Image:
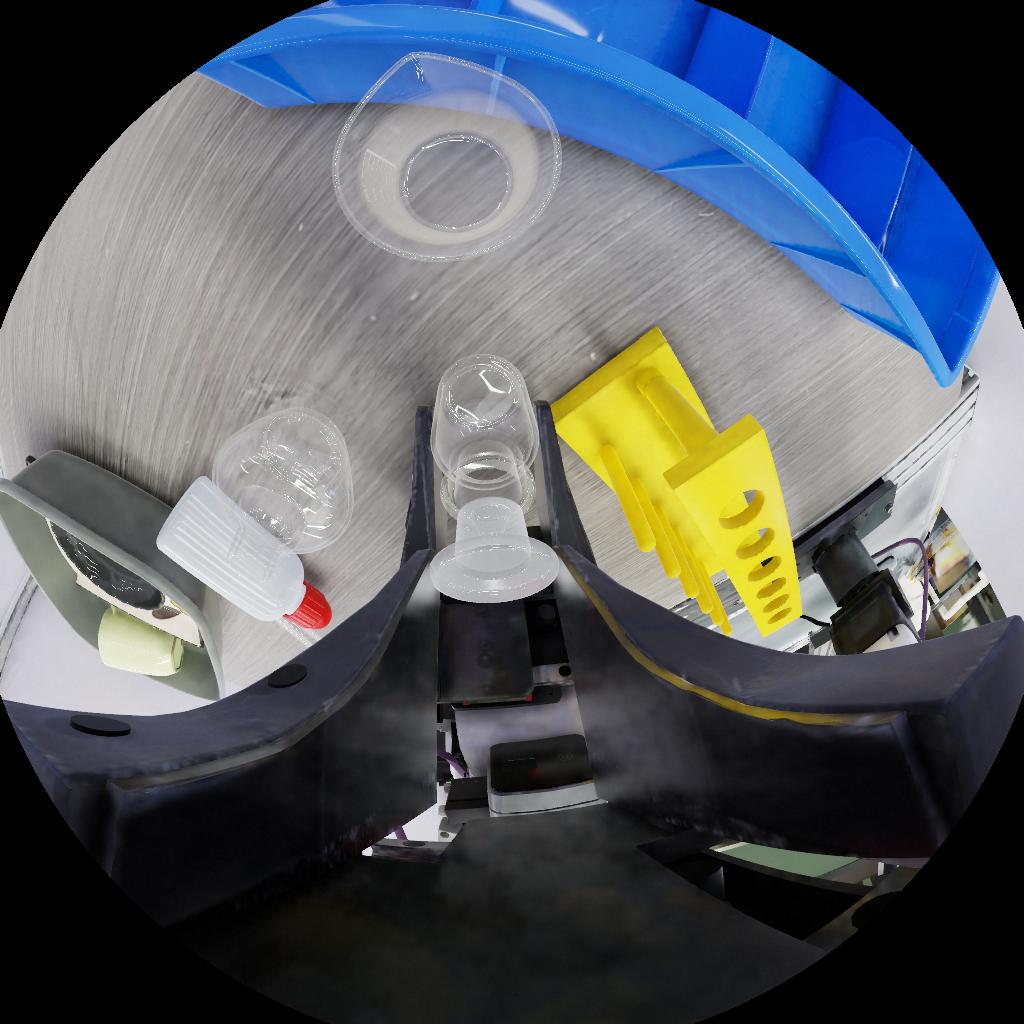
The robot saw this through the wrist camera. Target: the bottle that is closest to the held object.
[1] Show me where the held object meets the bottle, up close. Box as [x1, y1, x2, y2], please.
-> [380, 410, 590, 620]
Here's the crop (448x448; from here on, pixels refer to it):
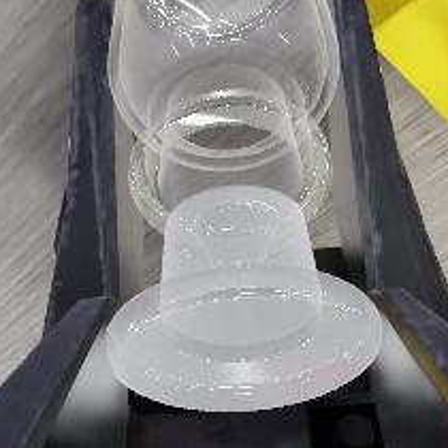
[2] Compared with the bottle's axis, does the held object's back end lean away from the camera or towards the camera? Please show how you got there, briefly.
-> Leading end at (235, 228)
20 mm back along its center line: (244, 345)
If it were straight, that would be at (243, 333)
The difference has a component of 13.9 px away from the camera
At about 4.3 px/mm, that's 13.9 / 4.3 = 3.2 mm
Its back end leans asin(3.2 / 20) = 9° that way, so its leading end points towards the camera
Answer: away
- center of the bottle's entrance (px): (231, 184)
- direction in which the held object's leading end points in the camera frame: [-0.09, -0.81, 0.58]
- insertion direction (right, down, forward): [-0.09, -0.70, 0.70]
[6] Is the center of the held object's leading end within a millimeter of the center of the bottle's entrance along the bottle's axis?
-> no
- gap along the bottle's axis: 9.8 mm
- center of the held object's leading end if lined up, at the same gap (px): (234, 227)
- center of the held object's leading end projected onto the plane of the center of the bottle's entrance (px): (232, 184)
